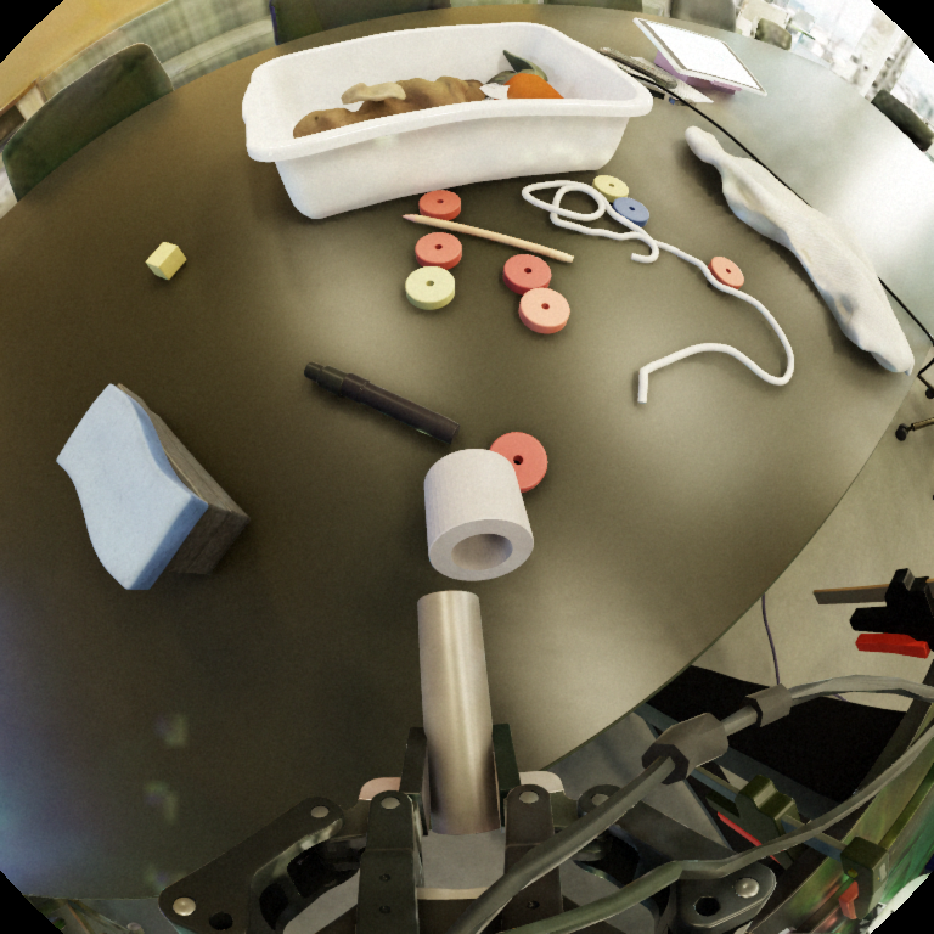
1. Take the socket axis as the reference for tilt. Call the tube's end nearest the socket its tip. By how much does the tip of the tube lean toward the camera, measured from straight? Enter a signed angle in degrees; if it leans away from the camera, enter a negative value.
9°
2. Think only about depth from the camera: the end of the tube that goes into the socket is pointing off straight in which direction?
Toward the camera
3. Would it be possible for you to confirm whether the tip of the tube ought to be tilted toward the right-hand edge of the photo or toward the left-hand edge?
It ought to be tilted toward the left-hand edge.
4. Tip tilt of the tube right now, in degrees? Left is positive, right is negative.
-2°
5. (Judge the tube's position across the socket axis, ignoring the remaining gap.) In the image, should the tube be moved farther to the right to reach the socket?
Yes
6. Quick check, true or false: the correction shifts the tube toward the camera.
False
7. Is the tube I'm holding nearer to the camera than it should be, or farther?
It's nearer than it should be.
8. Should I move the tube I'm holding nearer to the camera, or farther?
I should move it farther.
